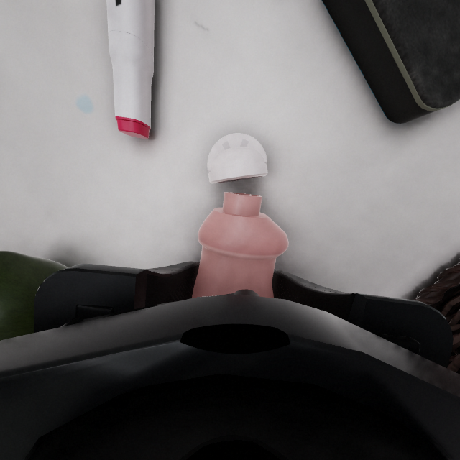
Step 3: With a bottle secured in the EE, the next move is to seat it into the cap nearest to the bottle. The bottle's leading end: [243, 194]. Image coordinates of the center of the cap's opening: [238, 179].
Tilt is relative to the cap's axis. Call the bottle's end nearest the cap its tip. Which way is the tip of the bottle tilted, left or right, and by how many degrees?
Right, 14 degrees
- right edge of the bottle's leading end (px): [262, 196]
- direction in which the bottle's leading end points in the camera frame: [0.11, -0.96, -0.27]
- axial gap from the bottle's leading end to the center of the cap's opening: 7 mm
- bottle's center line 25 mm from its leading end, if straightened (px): [248, 241]
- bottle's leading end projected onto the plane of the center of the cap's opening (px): [241, 179]
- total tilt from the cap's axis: 14 deg
